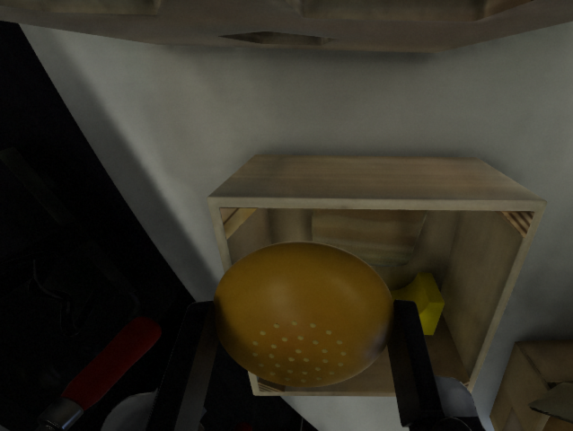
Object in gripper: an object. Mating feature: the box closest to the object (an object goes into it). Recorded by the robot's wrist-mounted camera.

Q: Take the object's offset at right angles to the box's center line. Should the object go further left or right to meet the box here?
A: right

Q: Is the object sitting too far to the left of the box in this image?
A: Yes

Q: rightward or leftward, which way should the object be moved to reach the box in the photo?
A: rightward

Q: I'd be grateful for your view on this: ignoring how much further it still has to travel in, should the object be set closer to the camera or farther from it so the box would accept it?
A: farther

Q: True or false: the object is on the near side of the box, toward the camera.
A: True
